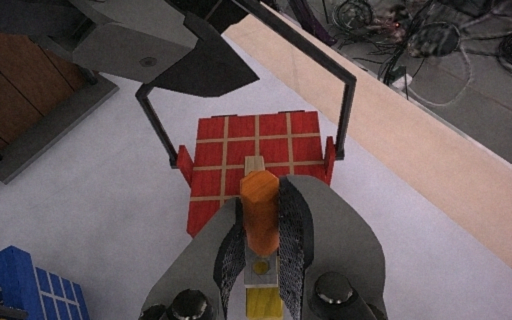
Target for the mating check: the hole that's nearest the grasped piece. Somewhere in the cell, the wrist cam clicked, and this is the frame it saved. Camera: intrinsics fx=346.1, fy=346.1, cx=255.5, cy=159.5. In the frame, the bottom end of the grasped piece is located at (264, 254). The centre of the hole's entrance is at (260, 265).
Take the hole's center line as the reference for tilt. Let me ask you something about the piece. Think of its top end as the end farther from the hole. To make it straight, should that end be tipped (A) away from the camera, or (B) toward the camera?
B
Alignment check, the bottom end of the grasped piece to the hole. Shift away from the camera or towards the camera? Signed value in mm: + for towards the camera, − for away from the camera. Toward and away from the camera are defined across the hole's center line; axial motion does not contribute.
+1
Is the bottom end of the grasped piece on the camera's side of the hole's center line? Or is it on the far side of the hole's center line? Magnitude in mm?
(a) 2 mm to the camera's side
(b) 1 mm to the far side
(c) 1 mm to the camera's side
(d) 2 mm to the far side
b
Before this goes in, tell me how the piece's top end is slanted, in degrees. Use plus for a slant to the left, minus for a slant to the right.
-4.3°
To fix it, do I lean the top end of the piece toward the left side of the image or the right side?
Left side
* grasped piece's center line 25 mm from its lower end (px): (263, 230)
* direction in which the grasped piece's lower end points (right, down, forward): [0.05, 0.61, 0.79]
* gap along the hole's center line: 12 mm
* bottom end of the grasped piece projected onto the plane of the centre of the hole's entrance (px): (266, 261)
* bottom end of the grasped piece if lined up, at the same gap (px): (258, 258)
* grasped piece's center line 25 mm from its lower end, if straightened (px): (260, 236)
